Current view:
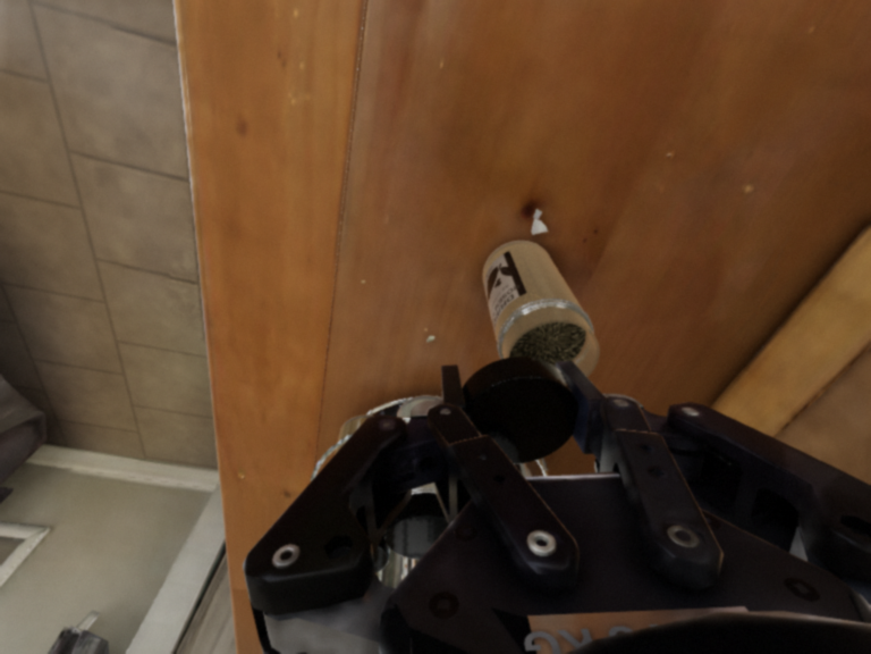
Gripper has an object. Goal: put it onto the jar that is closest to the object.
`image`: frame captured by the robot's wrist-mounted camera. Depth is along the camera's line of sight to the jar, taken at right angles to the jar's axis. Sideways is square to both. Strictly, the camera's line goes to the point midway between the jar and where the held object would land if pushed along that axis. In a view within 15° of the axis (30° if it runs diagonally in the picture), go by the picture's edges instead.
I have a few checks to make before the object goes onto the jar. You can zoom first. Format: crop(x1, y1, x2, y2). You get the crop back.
crop(320, 210, 600, 490)
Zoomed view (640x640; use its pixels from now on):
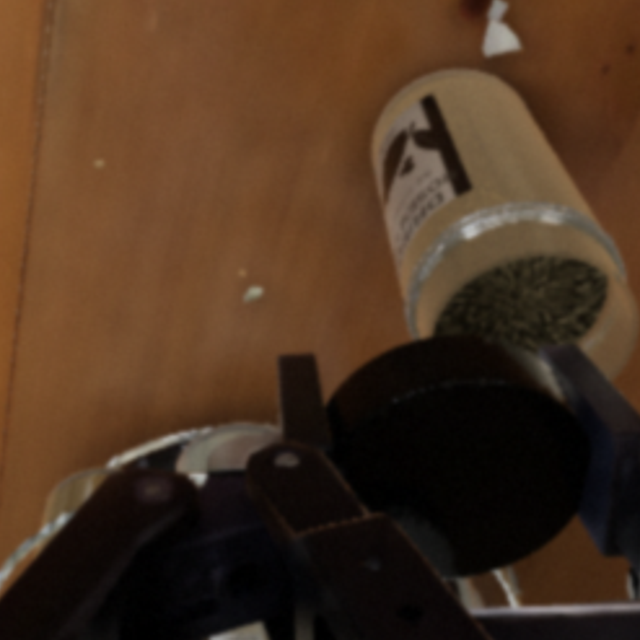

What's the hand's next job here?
Swing the object's rear end 3.5° left, pivoting on its leading end. Shift the object 20.3 mm right. Then guide it straight on.

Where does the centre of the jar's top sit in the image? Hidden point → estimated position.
(530, 340)

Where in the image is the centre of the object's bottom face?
(441, 437)

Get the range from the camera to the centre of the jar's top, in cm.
17.3 cm

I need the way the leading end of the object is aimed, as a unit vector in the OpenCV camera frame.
[-0.05, -0.51, 0.86]

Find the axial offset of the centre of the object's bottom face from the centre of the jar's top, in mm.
17.3

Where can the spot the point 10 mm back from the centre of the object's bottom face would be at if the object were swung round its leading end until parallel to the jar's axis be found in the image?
(451, 480)

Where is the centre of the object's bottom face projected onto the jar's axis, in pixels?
(556, 402)

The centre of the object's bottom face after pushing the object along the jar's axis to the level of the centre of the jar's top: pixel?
(426, 374)

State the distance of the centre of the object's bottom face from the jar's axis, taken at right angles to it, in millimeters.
20.3

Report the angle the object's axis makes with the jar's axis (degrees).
3.5
